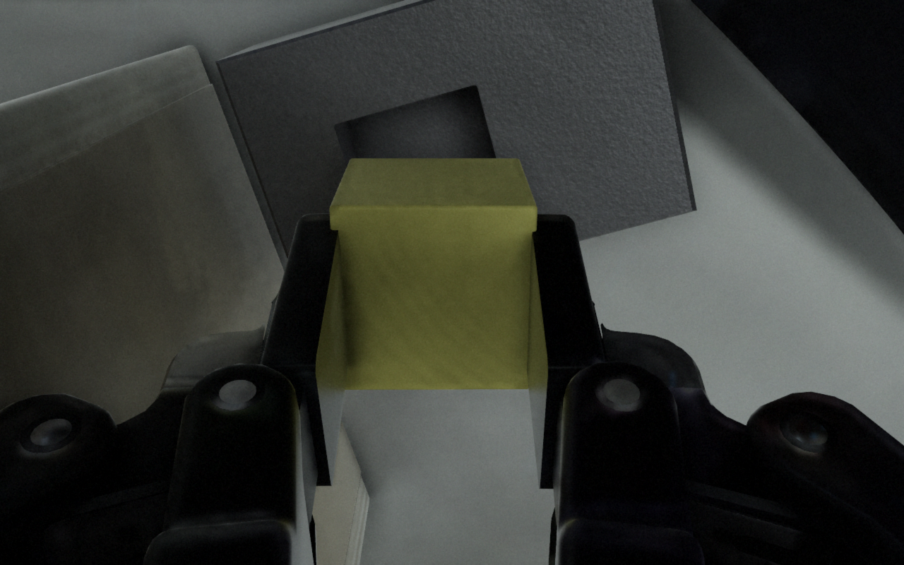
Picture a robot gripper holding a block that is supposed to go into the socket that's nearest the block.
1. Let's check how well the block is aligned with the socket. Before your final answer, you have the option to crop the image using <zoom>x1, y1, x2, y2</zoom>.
<zoom>230, 0, 620, 390</zoom>
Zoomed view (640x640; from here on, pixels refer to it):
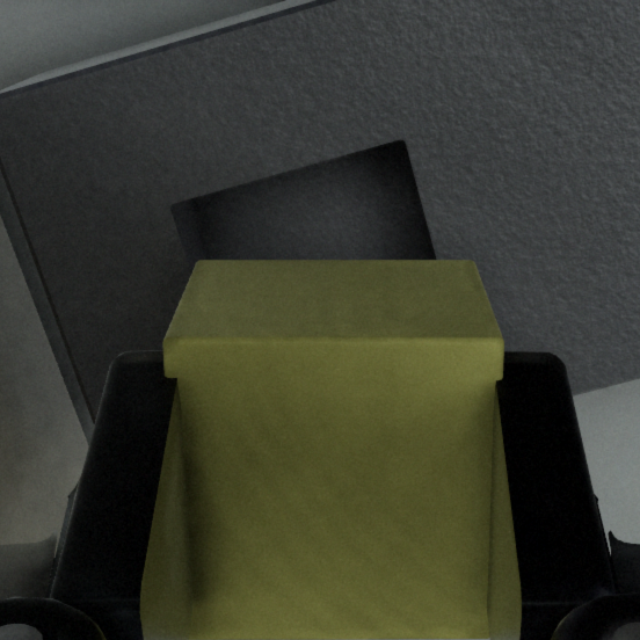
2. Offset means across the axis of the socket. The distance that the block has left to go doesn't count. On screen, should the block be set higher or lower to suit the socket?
higher
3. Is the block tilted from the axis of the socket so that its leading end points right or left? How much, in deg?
left, 1°
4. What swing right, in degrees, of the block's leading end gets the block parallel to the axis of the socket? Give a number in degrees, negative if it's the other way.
1
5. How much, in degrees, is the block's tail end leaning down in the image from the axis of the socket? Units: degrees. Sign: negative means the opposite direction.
1
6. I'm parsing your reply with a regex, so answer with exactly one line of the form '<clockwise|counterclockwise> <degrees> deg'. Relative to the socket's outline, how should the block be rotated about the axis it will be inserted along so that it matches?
counterclockwise 16 deg
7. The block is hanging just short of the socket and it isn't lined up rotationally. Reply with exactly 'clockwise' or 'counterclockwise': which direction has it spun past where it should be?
clockwise
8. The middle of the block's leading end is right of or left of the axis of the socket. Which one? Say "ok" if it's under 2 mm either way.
right
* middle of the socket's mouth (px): [320, 287]
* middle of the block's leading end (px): [336, 391]
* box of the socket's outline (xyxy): [168, 138, 465, 427]
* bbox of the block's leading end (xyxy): [195, 258, 476, 515]
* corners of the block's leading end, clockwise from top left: [195, 258], [476, 258], [467, 515], [206, 515]
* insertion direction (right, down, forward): [0.00, -0.35, 0.94]
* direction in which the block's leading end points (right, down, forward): [-0.01, -0.37, 0.93]
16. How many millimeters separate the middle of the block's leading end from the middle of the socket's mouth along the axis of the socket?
Hard to tell when looking along the axis: probably 17 to 37 mm. A side view would settle it.
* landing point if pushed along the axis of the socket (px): [342, 315]
